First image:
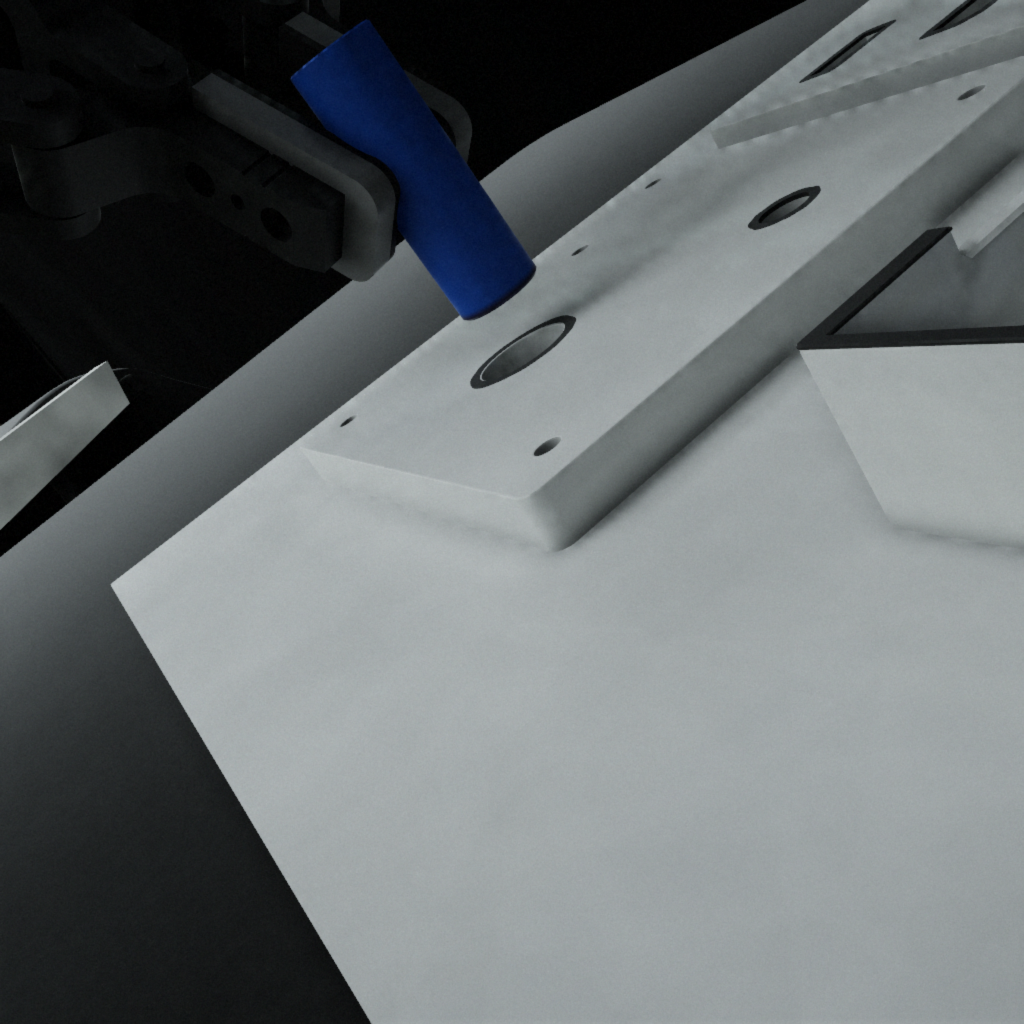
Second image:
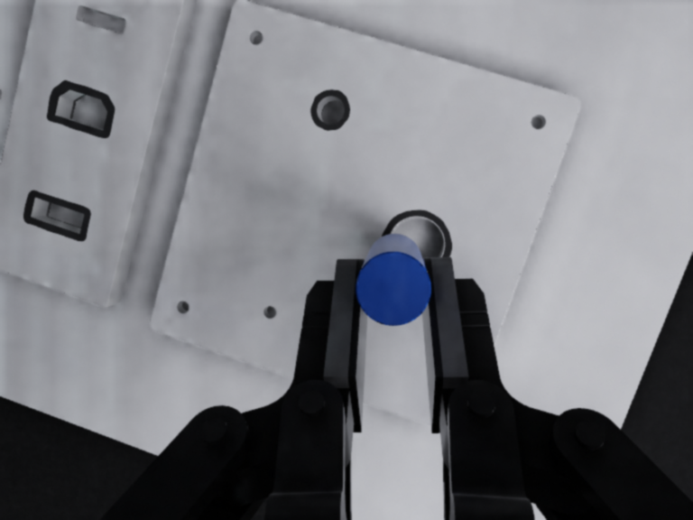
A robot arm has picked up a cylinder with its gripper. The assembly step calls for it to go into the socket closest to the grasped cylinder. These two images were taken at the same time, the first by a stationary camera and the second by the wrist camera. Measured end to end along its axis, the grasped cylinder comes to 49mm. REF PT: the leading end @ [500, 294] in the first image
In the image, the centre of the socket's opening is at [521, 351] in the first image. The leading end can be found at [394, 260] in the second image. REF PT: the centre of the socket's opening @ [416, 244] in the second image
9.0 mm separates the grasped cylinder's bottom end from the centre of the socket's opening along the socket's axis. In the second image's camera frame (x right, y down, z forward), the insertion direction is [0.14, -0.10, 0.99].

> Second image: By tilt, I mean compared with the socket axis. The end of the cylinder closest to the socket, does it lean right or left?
It leans left.

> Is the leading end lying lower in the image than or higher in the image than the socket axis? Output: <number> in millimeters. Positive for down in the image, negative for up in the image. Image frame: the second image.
4.2

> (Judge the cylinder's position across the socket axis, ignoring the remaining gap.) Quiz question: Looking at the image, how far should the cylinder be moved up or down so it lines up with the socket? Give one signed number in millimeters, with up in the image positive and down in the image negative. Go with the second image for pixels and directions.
+4.2 mm

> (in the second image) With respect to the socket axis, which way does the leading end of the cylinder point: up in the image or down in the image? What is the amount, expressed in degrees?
1° up

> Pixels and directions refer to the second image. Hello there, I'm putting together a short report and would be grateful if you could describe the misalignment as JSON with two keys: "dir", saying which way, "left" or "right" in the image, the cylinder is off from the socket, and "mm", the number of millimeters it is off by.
{"dir": "left", "mm": 6.3}

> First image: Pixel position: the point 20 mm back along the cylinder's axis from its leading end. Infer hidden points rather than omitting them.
[434, 200]

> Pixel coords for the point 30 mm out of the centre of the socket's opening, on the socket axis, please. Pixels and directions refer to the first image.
[426, 201]

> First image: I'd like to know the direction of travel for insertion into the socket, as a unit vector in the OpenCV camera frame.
[0.53, 0.77, 0.35]

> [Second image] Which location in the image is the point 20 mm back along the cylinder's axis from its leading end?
[394, 269]

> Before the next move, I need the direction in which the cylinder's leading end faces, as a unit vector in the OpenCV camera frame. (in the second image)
[0.09, -0.12, 0.99]

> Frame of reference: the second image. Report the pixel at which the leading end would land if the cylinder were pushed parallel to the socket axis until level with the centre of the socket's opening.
[396, 257]

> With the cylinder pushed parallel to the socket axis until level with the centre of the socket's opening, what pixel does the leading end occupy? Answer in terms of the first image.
[527, 336]
